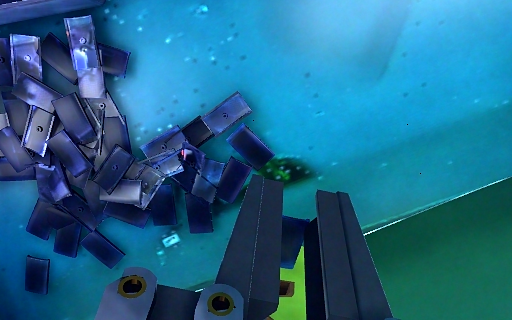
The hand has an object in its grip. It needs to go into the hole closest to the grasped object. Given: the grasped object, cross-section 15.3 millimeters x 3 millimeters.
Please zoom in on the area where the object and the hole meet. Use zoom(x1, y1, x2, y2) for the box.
zoom(190, 190, 320, 320)
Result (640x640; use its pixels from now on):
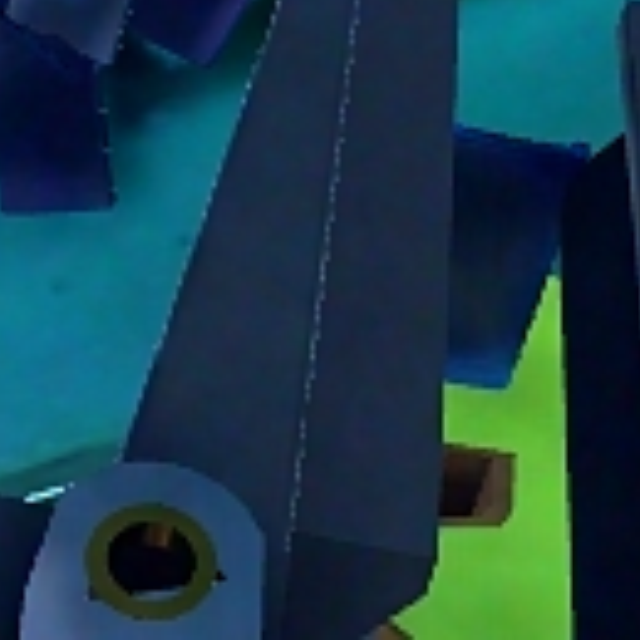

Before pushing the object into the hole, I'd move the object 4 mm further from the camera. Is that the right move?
No. That move goes the wrong way. Swing the object's rear end 13° nearer to the camera, pivoting on its leading end. Move the object 4 mm nearer to the camera. Then guide it straight in.

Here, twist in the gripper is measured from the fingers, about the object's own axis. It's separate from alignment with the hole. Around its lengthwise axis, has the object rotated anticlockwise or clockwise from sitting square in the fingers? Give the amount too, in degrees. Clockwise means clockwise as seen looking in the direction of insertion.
0°

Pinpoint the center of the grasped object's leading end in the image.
x=423, y=370

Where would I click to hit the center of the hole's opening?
x=387, y=475

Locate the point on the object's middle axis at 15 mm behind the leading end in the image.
x=461, y=248

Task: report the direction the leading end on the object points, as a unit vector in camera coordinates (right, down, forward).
[-0.19, 0.84, 0.51]

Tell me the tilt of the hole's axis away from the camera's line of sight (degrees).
29°

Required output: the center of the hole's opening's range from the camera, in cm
17.1 cm

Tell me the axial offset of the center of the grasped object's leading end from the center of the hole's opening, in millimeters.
12 mm

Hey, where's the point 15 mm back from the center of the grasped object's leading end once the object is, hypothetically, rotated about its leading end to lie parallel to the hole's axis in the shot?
x=450, y=276

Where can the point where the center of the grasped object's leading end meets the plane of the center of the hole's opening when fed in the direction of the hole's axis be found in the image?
x=404, y=437

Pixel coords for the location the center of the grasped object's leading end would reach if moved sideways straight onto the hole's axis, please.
x=406, y=409

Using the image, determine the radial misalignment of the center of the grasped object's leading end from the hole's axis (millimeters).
4 mm

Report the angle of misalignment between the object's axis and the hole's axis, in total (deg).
13°
